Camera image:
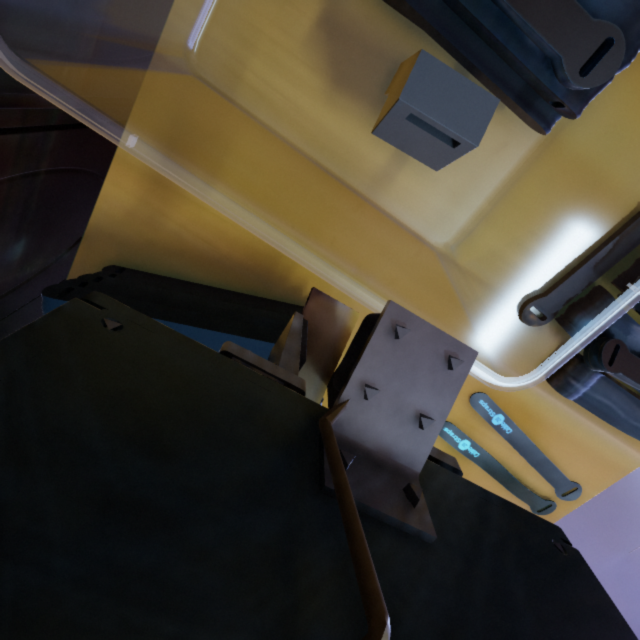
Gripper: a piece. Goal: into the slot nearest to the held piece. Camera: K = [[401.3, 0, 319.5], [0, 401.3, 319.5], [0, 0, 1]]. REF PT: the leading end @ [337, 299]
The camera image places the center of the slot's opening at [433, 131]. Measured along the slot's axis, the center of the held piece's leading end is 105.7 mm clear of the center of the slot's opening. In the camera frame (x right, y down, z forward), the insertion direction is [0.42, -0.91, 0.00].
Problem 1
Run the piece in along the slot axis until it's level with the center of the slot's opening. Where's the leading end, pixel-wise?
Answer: [426, 107]

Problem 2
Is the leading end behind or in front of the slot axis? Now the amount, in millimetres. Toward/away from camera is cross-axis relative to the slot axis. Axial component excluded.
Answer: 17.3 mm in front

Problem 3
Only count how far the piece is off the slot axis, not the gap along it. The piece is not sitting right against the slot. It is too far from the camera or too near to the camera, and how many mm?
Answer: Too near to the camera, by 17.3 mm.

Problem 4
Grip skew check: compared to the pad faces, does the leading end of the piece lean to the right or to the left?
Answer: Left

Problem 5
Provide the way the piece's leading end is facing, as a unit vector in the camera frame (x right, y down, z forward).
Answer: [0.39, -0.90, 0.18]

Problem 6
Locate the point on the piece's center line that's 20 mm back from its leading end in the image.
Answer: [321, 335]

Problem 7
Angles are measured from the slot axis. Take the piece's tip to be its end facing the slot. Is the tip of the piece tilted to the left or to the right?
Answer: The tip is tilted to the left.

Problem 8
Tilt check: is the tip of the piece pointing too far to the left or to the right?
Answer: left

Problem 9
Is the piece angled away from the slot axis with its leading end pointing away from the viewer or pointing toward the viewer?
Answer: Away

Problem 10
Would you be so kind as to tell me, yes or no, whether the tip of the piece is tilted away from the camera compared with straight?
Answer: Yes

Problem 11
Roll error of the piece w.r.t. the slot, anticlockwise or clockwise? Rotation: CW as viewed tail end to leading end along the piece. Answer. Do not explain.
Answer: Clockwise
